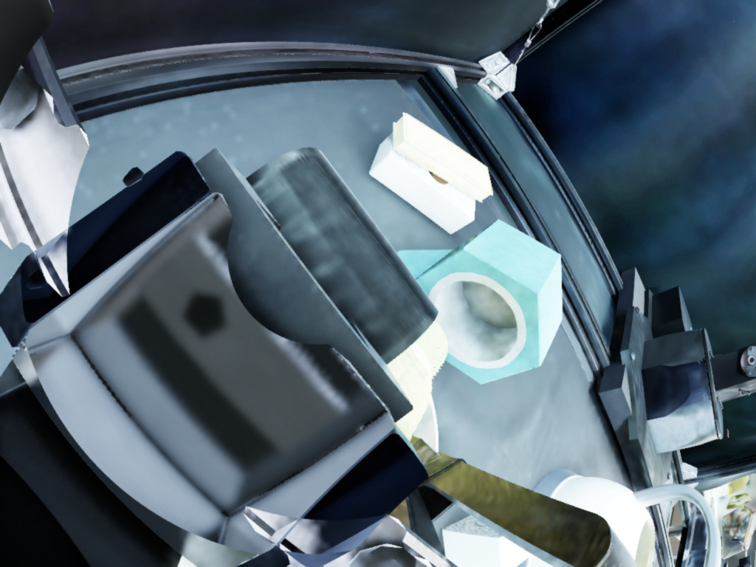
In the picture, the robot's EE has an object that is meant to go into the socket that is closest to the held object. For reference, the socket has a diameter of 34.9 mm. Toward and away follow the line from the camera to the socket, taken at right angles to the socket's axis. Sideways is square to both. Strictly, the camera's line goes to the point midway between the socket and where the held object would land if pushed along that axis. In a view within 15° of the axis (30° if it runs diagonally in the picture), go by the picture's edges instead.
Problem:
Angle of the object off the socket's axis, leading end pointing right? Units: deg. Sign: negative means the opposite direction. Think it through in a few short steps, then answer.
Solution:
Leading end at (415, 338)
10 mm back along its center line: (400, 355)
If it were straight, that would be at (398, 354)
The difference has a component of 1.9 px right
At about 3.1 px/mm, that's 1.9 / 3.1 = 0.6 mm
Its tail end leans asin(0.6 / 10) = 3° that way, so its leading end points left
So: -3
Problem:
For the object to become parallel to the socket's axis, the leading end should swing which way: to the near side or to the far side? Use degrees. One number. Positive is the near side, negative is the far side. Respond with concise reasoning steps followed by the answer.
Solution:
Leading end at (415, 338)
10 mm back along its center line: (400, 355)
If it were straight, that would be at (398, 354)
The difference has a component of 1.1 px to the near side
At about 1.92 px/mm, that's 1.1 / 1.92 = 0.6 mm
Its tail end leans asin(0.6 / 10) = 3° that way, so its leading end points to the far side
So: +3
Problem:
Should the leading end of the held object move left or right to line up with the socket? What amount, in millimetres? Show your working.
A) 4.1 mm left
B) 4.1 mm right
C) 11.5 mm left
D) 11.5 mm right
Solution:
Leading end at (415, 338), socket at (473, 323)
Gap along the axis ≈ 21.7 mm
Pushed straight in, it lands at (446, 308)
Its miss has a component of 30.4 px left
Scale that way ≈ 2.64 px/mm
Offset = 30.4 / 2.64 = 11.5 mm
So: D
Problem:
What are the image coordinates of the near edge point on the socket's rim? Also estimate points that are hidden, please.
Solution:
(501, 295)
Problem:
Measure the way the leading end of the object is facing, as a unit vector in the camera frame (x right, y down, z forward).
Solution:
[0.54, -0.42, 0.73]
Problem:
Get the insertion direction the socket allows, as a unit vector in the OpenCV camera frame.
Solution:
[0.61, -0.42, 0.68]
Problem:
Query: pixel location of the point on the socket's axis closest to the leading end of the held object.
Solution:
(445, 356)
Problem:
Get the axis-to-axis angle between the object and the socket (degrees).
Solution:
5°
